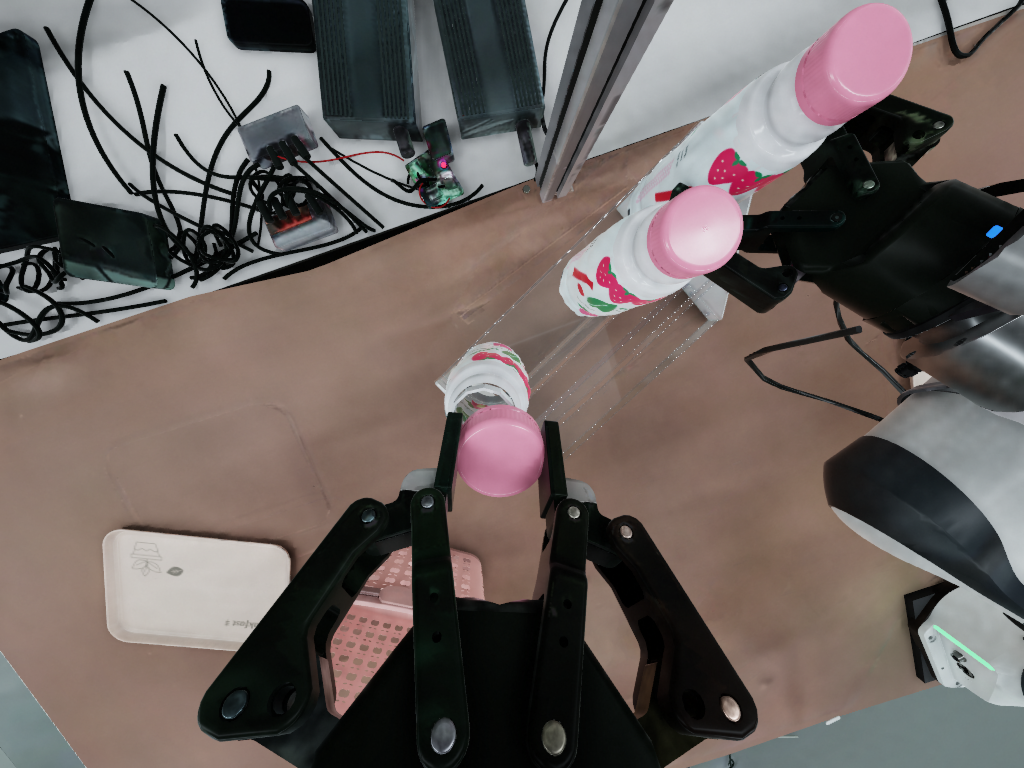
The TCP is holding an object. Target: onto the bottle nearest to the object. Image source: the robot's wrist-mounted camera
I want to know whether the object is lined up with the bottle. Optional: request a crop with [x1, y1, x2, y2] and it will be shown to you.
[430, 350, 600, 520]
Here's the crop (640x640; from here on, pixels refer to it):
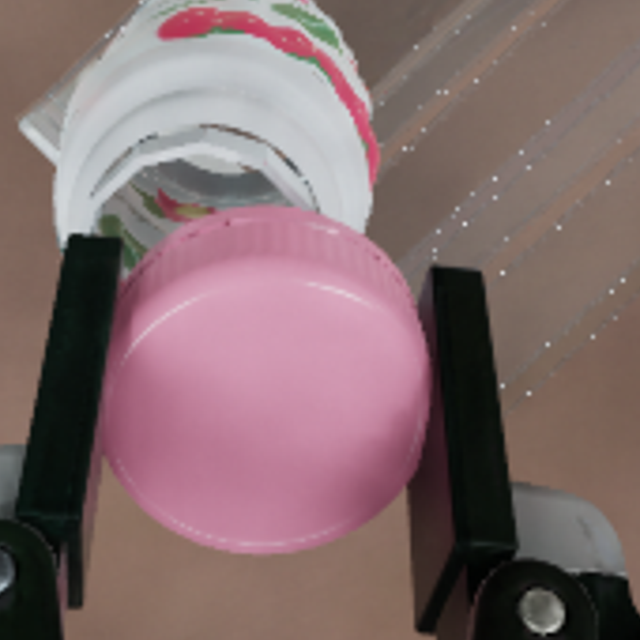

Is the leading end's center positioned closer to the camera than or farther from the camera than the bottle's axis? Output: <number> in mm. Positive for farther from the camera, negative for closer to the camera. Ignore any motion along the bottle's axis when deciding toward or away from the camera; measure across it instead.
7.0

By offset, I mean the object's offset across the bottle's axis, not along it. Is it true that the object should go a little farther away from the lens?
No

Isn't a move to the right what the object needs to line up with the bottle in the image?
No

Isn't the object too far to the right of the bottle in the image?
Yes

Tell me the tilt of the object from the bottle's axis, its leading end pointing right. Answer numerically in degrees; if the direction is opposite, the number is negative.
-2

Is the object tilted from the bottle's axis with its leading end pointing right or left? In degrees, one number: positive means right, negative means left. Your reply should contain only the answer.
-2

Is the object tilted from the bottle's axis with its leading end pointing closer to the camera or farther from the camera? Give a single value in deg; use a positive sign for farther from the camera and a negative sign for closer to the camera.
-10

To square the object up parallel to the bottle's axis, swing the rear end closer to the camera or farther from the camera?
closer
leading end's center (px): [264, 350]
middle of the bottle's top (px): [198, 268]
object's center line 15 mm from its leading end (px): [267, 415]
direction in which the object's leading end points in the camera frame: [-0.05, -0.33, 0.94]
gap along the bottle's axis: 10.9 mm
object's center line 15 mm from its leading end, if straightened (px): [265, 394]
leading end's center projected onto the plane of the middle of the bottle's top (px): [264, 323]
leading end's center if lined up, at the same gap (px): [194, 292]
